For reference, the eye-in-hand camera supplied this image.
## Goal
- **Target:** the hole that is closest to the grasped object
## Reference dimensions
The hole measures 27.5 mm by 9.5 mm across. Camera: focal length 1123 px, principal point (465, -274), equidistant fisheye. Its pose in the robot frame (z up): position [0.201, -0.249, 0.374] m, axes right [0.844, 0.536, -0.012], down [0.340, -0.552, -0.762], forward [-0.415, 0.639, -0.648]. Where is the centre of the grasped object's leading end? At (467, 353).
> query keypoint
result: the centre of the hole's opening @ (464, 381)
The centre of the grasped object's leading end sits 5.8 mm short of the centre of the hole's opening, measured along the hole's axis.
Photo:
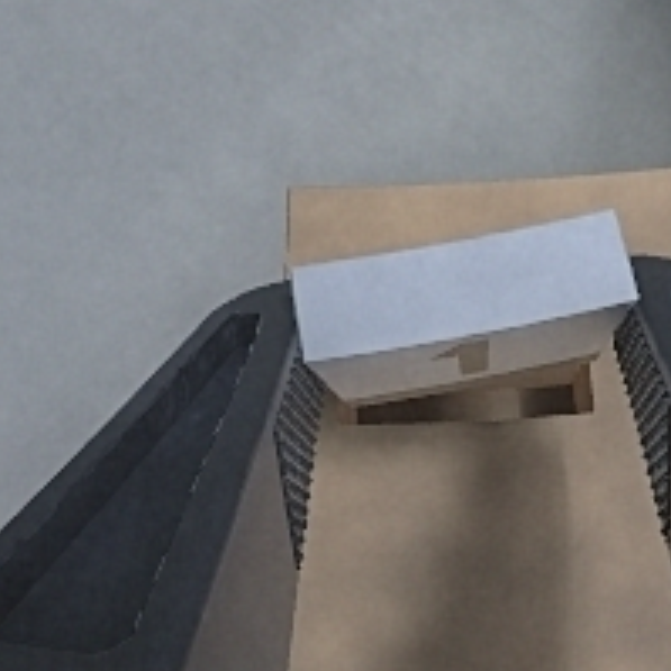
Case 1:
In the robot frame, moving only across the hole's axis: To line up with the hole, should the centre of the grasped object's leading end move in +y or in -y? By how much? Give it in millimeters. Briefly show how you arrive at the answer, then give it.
Move right ≈ -0.4 mm, along [0.82, 0.57, 0.00]
Move away from the camera ≈ -1.5 mm, along [-0.57, 0.82, 0.00]
y: -0.4 × 0.57 + -1.5 × 0.82 = -1.5 mm
Answer: 1.5 mm -y
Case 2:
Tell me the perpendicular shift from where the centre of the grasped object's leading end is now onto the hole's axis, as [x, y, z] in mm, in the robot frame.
[0.5, -1.5, 0.0]
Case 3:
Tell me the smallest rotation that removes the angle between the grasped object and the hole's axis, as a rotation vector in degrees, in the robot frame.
[-8, -5, 0]
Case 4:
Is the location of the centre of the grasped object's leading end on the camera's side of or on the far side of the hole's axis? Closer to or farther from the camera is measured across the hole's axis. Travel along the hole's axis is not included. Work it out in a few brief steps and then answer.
Leading end at (467, 353), hole at (464, 381)
Gap along the axis ≈ 5.8 mm
Pushed straight in, it lands at (467, 368)
Its miss has a component of 12.8 px away from the camera
Scale that way ≈ 8.35 px/mm
Offset = 12.8 / 8.35 = 1.5 mm
Answer: far side
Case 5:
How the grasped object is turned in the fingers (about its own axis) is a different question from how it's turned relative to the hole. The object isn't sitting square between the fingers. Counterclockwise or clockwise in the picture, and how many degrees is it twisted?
Counterclockwise, 8°
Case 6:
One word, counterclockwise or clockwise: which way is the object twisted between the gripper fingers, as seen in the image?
counterclockwise
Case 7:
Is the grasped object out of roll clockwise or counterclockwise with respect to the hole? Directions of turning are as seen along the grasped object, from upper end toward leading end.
counterclockwise
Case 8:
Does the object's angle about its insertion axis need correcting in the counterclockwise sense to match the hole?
No.
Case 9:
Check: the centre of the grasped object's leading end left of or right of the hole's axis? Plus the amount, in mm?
0.4 mm right
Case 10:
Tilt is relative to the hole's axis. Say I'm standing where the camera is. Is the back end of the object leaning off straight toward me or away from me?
Toward
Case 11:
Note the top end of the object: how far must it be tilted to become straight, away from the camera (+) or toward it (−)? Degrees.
9°
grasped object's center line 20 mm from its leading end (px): (464, 321)
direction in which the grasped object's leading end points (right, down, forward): [0.01, 0.65, 0.76]
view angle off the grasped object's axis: 9°
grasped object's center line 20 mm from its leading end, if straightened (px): (464, 288)
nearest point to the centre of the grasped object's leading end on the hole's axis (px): (463, 366)
